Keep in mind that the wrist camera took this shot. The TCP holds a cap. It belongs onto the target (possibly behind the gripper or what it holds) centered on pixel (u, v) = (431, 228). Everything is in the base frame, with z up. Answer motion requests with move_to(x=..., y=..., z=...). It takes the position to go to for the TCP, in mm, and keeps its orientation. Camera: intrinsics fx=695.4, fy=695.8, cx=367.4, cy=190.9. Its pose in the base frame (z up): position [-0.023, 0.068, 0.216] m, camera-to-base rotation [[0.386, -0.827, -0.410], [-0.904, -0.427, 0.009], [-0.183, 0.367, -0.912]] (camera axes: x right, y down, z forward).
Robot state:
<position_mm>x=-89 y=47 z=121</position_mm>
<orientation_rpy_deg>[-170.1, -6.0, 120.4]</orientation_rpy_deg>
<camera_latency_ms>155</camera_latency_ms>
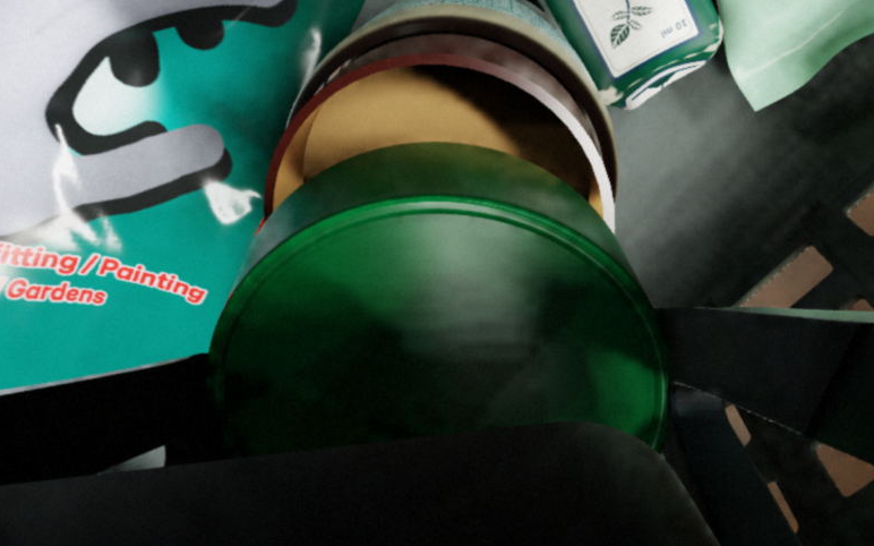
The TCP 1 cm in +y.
move_to(x=-89, y=57, z=121)
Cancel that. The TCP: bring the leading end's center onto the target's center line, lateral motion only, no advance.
move_to(x=-75, y=54, z=121)
